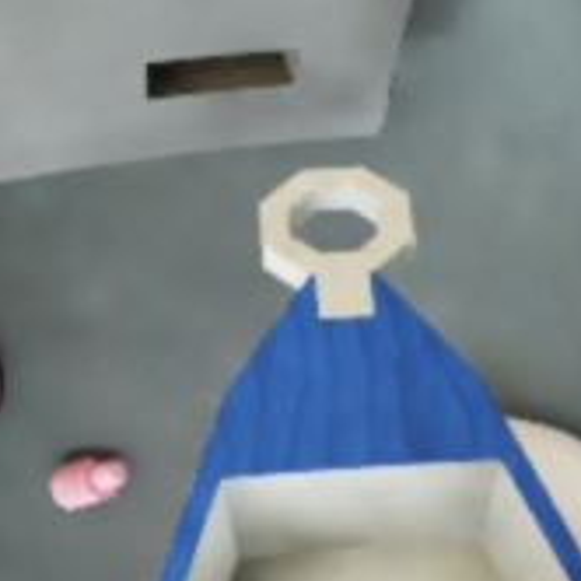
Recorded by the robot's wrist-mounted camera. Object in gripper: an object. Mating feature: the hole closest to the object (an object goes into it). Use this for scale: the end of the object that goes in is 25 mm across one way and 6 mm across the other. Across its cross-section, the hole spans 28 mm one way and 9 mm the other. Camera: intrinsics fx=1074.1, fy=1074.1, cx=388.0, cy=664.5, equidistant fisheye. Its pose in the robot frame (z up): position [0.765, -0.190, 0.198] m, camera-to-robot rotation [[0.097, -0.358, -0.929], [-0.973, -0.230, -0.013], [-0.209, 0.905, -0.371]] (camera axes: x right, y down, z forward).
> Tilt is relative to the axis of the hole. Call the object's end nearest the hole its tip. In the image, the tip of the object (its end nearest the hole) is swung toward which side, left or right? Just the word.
right
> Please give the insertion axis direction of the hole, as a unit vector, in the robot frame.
[0.06, 0.48, -0.88]
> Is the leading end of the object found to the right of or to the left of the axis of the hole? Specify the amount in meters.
0.0123 m right
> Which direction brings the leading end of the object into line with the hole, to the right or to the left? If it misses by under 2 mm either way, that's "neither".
Left
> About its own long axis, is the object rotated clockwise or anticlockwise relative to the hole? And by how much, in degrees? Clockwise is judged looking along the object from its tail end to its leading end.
8° anticlockwise
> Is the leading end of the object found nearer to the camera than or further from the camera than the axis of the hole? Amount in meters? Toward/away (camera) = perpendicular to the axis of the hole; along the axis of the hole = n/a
0.0098 m further
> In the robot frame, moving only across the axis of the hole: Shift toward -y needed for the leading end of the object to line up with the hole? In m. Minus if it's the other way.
-0.0124
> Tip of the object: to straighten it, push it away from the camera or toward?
Toward
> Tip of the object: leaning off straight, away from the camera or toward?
Away
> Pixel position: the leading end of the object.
x=331, y=179
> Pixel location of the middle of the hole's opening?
x=222, y=73
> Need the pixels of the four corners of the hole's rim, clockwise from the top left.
x=146, y=63, x=300, y=48, x=295, y=84, x=146, y=100
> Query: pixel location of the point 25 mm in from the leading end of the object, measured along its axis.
x=342, y=284
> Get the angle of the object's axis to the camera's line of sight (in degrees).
44
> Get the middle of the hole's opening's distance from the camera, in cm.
20.4 cm
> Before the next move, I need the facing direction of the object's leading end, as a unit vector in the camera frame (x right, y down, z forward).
[-0.10, -0.93, 0.34]
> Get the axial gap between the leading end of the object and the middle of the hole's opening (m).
0.0253
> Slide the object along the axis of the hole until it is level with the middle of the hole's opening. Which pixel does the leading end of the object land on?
x=298, y=87
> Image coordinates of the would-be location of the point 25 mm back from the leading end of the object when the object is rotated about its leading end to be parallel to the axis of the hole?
x=370, y=287
